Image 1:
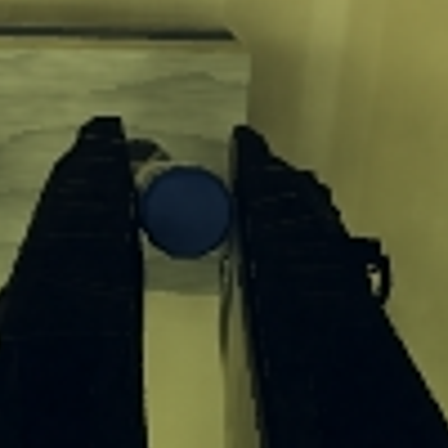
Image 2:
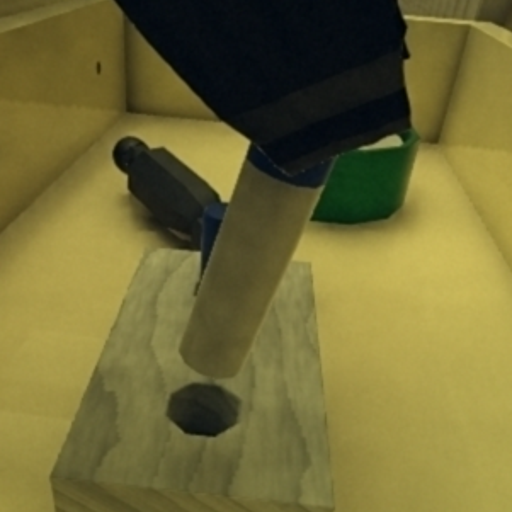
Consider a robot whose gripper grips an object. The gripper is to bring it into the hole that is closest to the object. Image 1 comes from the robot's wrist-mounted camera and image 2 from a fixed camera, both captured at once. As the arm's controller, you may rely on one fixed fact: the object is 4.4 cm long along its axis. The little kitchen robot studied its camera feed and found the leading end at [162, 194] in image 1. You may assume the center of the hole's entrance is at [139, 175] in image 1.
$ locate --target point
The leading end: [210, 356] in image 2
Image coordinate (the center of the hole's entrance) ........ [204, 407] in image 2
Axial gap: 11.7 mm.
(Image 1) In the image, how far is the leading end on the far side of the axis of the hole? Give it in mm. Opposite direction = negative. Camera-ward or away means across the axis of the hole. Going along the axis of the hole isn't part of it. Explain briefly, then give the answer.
Image 1: leading end at [162, 194], hole at [139, 175]
Image 2: leading end at [210, 356], hole at [204, 407]
Let g be the gap along the axis, d the offset away from image 1's camera, and s the offset to the right in image 1
s ≈ 2.6 mm
In image 1 it looks 2.9 mm out along the axis: 0.26 g + 0.96 d - 0.03 s = 2.9
In image 2 it looks 6.6 mm out along the axis: 0.71 g - 0.09 d - 0.69 s = 6.6
Solving: g = 11.8 mm, d = -0.1 mm
So: -0.1
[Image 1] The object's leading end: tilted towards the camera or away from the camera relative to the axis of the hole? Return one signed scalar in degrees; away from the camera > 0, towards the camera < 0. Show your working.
If it were straight, the object would be seen about 17° from end-on
It's seen about 4° from end-on
Its rear end leans 17 - 4 = 13° towards the camera, so its leading end points away from the camera
So: 13
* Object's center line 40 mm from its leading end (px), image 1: [184, 209]
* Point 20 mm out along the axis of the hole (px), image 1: [145, 217]
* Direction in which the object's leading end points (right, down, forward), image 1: [0.02, 0.02, 1.00]
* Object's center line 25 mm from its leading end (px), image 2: [278, 184]
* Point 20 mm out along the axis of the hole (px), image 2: [210, 293]
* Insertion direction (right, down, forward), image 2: [-0.06, 0.83, 0.56]
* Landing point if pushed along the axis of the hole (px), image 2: [206, 420]
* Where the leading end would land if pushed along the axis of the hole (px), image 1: [157, 171]
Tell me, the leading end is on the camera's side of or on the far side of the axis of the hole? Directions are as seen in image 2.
Camera's side
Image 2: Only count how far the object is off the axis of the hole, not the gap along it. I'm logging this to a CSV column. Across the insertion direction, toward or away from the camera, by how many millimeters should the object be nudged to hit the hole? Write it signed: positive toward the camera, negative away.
-2.6
